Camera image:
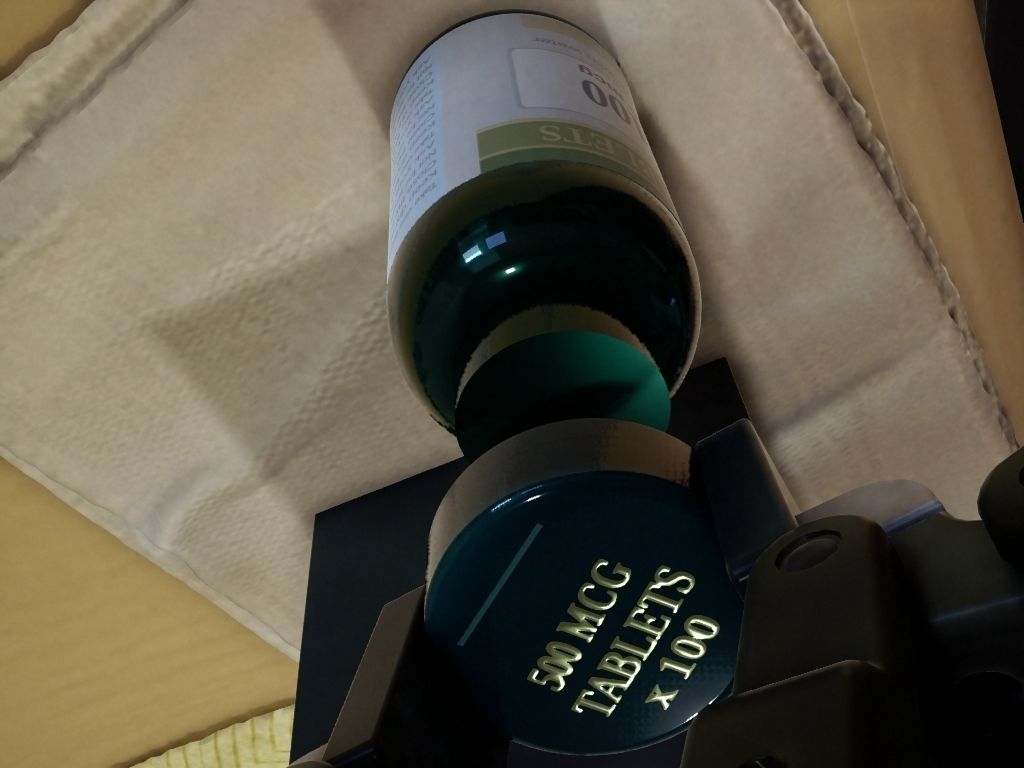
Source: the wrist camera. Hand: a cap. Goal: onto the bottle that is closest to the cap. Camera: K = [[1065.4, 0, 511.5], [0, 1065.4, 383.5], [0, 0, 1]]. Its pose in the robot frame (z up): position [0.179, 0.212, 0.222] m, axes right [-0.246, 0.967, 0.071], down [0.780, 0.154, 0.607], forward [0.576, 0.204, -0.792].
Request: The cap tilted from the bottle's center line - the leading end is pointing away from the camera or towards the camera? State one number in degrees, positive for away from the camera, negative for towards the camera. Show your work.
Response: Leading end at (585, 558)
10 mm back along its center line: (594, 606)
If it were straight, that would be at (596, 620)
The difference has a component of 12.7 px towards the camera
At about 5.58 px/mm, that's 12.7 / 5.58 = 2.3 mm
Its tail end leans asin(2.3 / 10) = 13° that way, so its leading end points away from the camera
Answer: +13
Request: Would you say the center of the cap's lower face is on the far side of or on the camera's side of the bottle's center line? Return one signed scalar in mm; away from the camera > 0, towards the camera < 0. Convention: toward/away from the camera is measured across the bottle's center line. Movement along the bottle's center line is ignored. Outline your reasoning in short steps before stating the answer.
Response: Leading end at (585, 558), bottle at (563, 420)
Gap along the axis ≈ 23.0 mm
Pushed straight on, it lands at (565, 439)
Its miss has a component of 19.2 px away from the camera
Scale that way ≈ 5.39 px/mm
Offset = 19.2 / 5.39 = 3.6 mm
Answer: +3.6
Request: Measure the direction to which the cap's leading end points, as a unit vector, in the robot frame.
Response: [0.21, 0.09, -0.97]
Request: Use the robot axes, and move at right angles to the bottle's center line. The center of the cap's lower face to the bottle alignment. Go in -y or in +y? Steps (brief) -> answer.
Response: Move right ≈ 0.1 mm, along [-0.40, 0.92, 0.00]
Move away from the camera ≈ -3.6 mm, along [0.92, 0.40, 0.00]
y: 0.1 × 0.92 + -3.6 × 0.4 = -1.3 mm
Answer: -y
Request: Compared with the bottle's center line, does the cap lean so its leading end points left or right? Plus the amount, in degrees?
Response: 0°
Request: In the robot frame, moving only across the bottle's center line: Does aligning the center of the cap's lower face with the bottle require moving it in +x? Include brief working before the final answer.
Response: Move right ≈ 0.1 mm, along [-0.40, 0.92, 0.00]
Move away from the camera ≈ -3.6 mm, along [0.92, 0.40, 0.00]
x: 0.1 × -0.4 + -3.6 × 0.92 = -3.4 mm
Answer: No
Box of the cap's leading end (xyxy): [427, 416, 743, 684]
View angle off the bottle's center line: 40°
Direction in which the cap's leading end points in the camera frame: [-0.03, -0.41, 0.91]
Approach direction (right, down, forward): [-0.07, -0.61, 0.79]
